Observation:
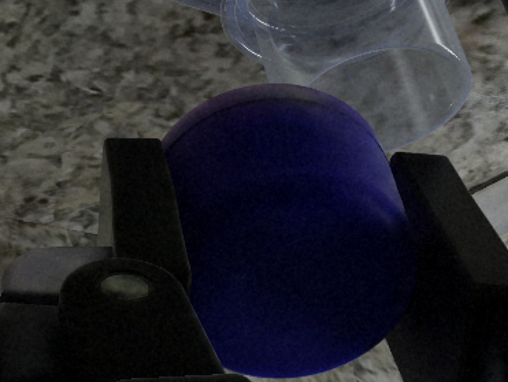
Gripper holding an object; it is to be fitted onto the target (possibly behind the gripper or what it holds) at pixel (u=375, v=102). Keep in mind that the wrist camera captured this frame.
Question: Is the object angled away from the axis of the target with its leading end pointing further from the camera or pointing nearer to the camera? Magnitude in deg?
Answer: Further, 25 deg
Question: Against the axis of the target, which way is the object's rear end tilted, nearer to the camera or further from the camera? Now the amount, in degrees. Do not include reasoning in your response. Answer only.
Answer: Nearer, 25 deg
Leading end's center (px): (265, 187)
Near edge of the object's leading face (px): (232, 87)
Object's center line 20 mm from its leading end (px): (287, 281)
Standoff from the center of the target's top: 9.1 mm
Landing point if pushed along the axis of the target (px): (250, 130)
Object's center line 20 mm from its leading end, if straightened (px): (302, 325)
